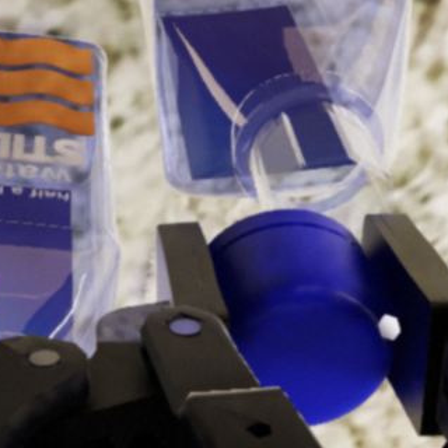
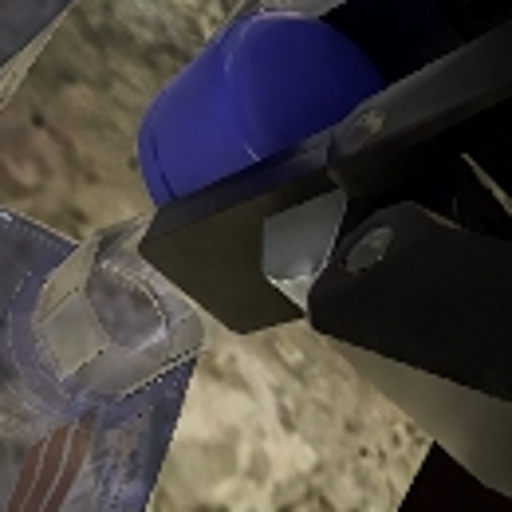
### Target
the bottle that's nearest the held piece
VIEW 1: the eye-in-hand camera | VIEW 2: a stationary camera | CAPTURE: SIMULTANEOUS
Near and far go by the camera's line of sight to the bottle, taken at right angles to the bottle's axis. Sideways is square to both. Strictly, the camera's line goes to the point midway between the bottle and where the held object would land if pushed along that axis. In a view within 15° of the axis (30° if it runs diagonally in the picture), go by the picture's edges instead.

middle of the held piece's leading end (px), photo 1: (278, 283)
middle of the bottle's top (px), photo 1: (330, 209)
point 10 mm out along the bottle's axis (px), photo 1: (342, 240)
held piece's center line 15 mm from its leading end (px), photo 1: (294, 337)
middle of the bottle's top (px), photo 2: (156, 289)
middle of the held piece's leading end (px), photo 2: (235, 168)
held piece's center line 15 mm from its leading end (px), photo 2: (290, 124)
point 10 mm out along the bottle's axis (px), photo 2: (184, 267)
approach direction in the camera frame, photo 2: [-0.58, 0.40, 0.71]
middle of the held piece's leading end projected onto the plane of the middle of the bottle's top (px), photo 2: (178, 218)
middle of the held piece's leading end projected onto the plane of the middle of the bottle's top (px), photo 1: (260, 220)

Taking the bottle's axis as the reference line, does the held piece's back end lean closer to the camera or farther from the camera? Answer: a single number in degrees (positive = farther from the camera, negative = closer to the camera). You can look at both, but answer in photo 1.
-2

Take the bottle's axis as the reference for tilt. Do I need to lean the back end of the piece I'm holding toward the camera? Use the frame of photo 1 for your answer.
No.

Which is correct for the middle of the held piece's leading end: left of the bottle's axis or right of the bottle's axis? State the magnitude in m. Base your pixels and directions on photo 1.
0.013 m left

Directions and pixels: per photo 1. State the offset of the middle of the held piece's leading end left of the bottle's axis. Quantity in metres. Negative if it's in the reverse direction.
0.013

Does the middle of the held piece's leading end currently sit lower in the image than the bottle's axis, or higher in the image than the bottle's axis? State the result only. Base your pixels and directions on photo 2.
higher

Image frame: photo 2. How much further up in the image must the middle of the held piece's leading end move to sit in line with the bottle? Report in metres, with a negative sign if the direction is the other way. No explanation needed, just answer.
-0.007

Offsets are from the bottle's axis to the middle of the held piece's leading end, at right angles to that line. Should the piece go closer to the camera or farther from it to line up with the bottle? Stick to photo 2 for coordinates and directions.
Closer
